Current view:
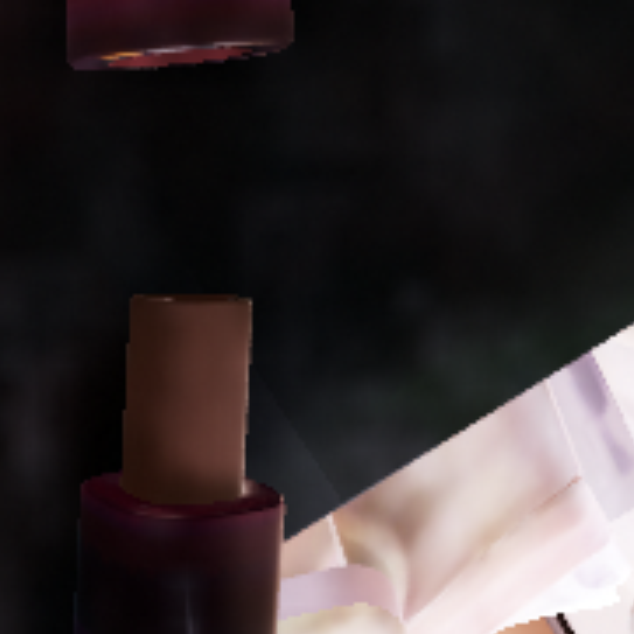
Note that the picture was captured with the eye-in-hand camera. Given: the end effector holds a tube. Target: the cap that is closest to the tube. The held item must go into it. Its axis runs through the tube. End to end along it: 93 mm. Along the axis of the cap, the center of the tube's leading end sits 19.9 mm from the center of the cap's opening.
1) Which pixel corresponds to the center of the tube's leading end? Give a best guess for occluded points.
(190, 296)
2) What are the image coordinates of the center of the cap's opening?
(179, 57)
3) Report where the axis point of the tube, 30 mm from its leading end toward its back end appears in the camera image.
(177, 584)
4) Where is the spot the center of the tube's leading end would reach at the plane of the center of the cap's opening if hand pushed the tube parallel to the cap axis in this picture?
(181, 57)
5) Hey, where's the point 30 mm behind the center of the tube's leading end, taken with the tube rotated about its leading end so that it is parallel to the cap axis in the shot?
(202, 575)
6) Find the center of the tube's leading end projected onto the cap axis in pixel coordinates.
(189, 296)
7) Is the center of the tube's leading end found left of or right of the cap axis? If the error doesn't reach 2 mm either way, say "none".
none
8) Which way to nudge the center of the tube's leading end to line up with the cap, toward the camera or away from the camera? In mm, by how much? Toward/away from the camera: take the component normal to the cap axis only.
Can't tell exactly from this view: probably between 4.0 mm toward and 10.0 mm away. I'd look again from closer, or from another side.
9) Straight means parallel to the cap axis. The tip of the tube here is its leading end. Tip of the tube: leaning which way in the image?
Right
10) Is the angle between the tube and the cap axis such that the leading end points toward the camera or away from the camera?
Away
